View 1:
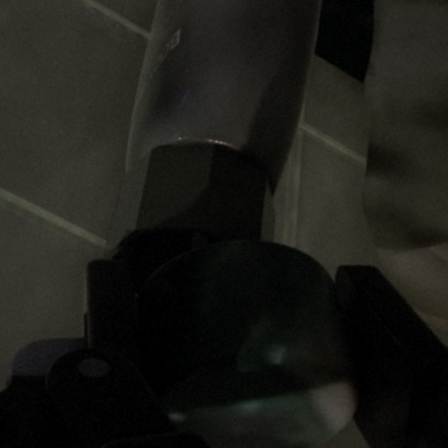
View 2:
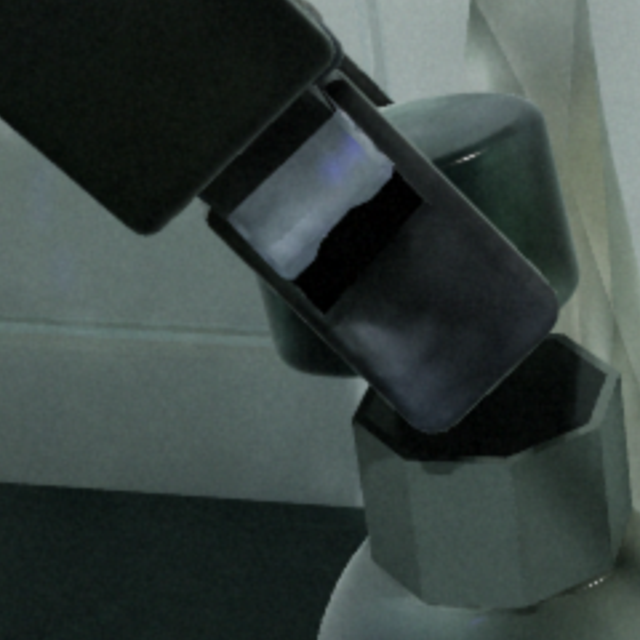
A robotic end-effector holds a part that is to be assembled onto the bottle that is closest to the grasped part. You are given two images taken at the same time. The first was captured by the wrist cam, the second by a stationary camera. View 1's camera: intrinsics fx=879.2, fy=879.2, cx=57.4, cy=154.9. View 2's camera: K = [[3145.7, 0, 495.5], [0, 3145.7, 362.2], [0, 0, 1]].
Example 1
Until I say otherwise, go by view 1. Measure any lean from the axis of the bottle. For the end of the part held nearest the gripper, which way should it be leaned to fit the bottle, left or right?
left
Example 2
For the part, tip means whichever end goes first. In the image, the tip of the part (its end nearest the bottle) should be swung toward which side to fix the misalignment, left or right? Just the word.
right
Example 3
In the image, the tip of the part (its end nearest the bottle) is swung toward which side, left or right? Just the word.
left
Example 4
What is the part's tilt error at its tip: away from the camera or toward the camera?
The tip is off by 4° away from the camera.
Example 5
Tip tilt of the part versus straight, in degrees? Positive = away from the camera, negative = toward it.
+4°
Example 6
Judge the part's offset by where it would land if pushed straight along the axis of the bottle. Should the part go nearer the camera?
No
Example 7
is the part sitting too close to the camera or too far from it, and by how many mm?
too close to the camera, 3.8 mm
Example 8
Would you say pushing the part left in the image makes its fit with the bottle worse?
No
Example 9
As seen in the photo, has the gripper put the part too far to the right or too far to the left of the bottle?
It has put it too far to the right.
